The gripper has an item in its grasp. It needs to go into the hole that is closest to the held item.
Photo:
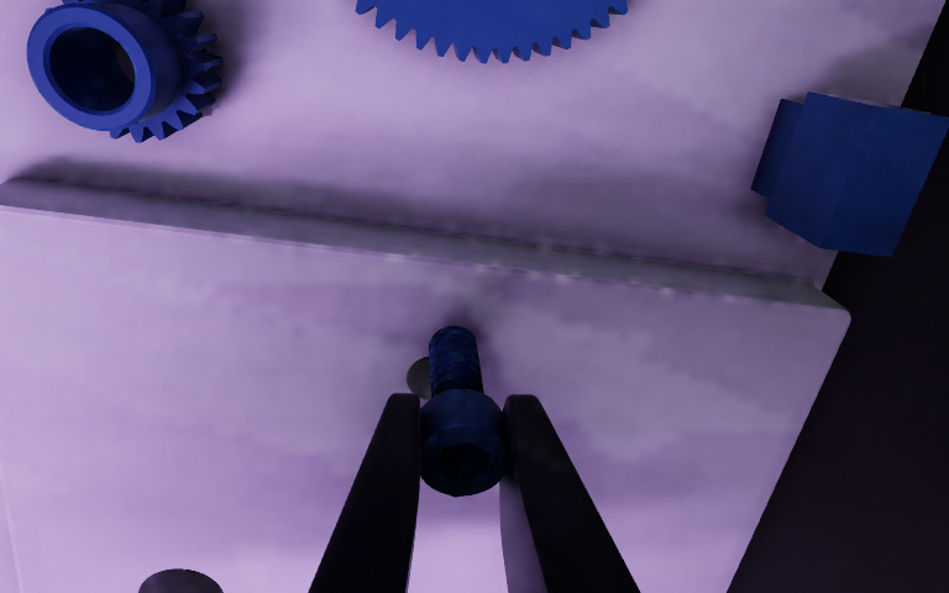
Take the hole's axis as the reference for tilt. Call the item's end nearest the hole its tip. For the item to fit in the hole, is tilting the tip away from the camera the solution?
Yes

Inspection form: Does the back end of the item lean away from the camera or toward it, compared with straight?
The back end leans 4° away from the camera.

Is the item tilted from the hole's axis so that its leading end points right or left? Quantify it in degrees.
1 deg right

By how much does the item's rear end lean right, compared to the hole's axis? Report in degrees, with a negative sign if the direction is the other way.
-1

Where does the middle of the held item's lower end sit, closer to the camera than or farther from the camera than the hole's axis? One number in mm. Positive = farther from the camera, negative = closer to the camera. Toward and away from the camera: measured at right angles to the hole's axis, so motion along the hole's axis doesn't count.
-7.6

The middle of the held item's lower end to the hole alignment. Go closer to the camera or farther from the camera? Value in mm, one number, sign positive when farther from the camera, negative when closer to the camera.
7.6

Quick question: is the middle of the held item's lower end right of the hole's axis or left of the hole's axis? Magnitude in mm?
4.0 mm right
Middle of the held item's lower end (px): x=452, y=344
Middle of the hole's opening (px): x=432, y=378
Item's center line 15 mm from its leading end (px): x=456, y=399
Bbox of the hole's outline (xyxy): [407, 356, 457, 399]
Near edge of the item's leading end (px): x=451, y=323
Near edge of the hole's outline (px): x=430, y=356
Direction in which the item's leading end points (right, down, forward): [-0.08, -0.49, 0.87]
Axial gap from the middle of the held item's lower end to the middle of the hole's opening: 1.7 mm
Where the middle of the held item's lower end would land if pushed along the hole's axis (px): x=452, y=339
